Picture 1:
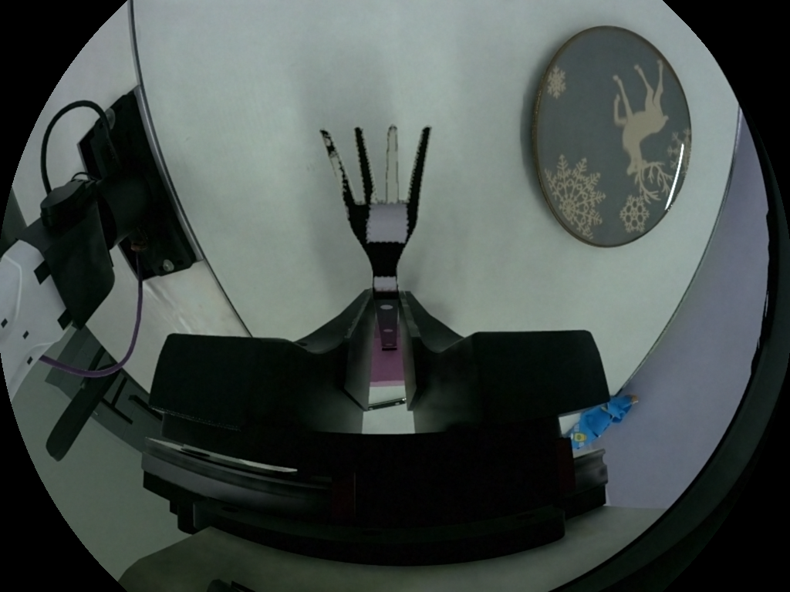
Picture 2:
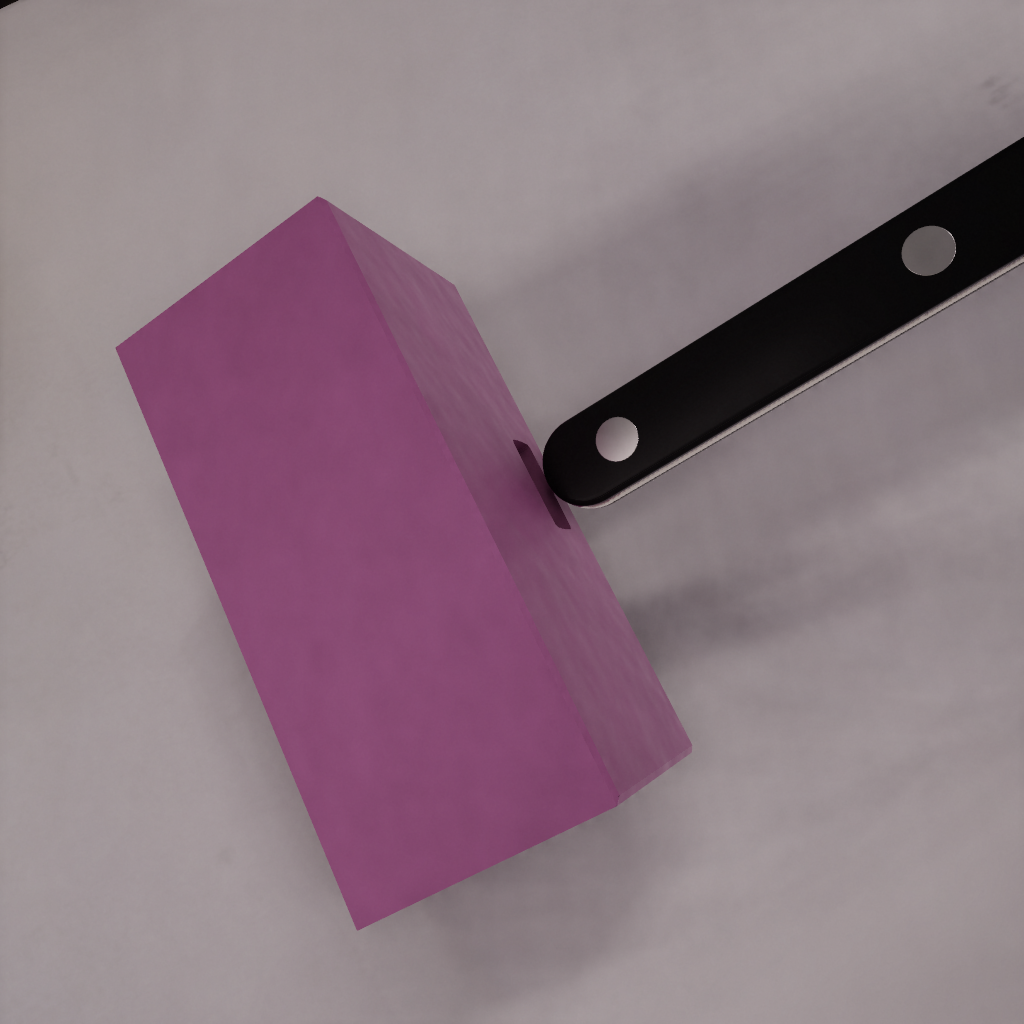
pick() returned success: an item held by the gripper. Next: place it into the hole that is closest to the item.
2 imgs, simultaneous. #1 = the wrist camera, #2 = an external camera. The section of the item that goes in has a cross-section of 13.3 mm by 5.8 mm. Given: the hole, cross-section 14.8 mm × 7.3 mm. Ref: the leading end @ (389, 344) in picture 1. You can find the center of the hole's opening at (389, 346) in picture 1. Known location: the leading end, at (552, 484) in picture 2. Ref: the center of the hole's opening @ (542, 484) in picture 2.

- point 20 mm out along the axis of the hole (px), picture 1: (388, 340)
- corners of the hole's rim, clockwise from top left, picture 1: (380, 343), (397, 342), (397, 350), (380, 350)
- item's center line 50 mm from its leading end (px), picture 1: (388, 329)
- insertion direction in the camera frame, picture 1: [0.01, 0.43, 0.90]
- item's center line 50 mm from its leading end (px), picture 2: (867, 296)
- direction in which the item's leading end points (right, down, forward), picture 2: [-0.81, 0.48, 0.34]
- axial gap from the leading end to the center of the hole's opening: 1 mm
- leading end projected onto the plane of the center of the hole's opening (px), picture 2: (547, 487)
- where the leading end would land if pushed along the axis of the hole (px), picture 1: (389, 344)

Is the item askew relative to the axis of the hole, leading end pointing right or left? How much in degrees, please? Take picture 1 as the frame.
left, 0.5 degrees

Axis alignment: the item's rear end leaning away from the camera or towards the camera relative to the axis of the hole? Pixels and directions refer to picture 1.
towards

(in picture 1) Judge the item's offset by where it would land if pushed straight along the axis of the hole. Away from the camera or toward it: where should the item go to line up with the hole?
Toward it

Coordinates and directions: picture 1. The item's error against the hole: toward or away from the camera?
Away

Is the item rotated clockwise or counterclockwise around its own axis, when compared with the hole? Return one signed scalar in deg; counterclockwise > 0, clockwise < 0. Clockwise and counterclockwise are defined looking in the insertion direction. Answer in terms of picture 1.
-2.0
